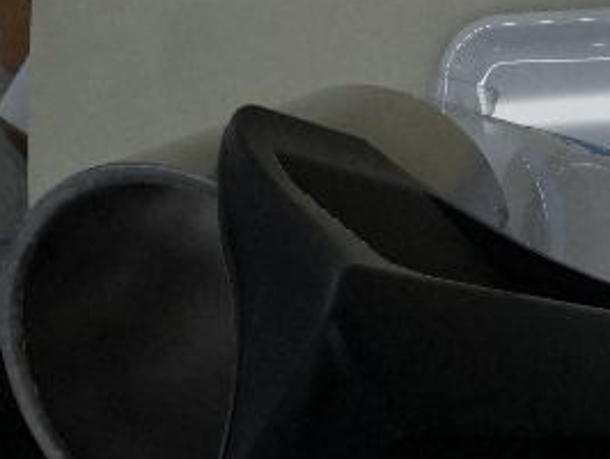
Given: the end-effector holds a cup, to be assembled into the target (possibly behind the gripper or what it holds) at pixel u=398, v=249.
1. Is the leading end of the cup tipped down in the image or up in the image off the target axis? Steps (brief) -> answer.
Leading end at (361, 234)
50 mm back along its center line: (265, 322)
If it were straight, that would be at (204, 250)
The difference has a component of 78.0 px down in the image
At about 5.71 px/mm, that's 78.0 / 5.71 = 13.7 mm
Its rear end leans asin(13.7 / 50) = 16° that way, so its leading end points up in the image
So: Up

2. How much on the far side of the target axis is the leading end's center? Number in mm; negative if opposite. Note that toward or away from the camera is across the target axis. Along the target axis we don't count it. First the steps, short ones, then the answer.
Leading end at (361, 234), target at (398, 249)
Gap along the axis ≈ 18.6 mm
Pushed straight in, it lands at (403, 230)
Its miss has a component of 7.0 px toward the camera
Scale that way ≈ 3.39 px/mm
Offset = 7.0 / 3.39 = 2.1 mm
So: -2.1

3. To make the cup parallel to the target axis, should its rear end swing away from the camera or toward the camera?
Away

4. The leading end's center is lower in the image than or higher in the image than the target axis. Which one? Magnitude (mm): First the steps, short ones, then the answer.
Leading end at (361, 234), target at (398, 249)
Gap along the axis ≈ 18.6 mm
Pushed straight in, it lands at (403, 230)
Its miss has a component of 18.0 px up in the image
Scale that way ≈ 3.97 px/mm
Offset = 18.0 / 3.97 = 4.5 mm
So: Higher, 4.5 mm
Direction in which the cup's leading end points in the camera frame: [0.27, -0.21, 0.94]
